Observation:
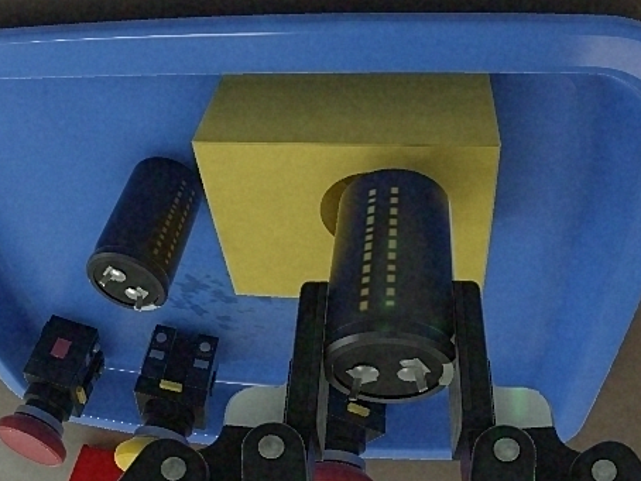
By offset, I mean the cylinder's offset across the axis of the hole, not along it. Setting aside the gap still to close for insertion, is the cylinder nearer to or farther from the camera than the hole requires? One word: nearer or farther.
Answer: nearer

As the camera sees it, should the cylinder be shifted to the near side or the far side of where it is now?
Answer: the far side

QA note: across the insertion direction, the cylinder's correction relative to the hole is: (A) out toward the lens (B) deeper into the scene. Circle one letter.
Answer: B

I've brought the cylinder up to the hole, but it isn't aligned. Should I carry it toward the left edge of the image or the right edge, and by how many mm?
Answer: The left edge, 5.5 mm
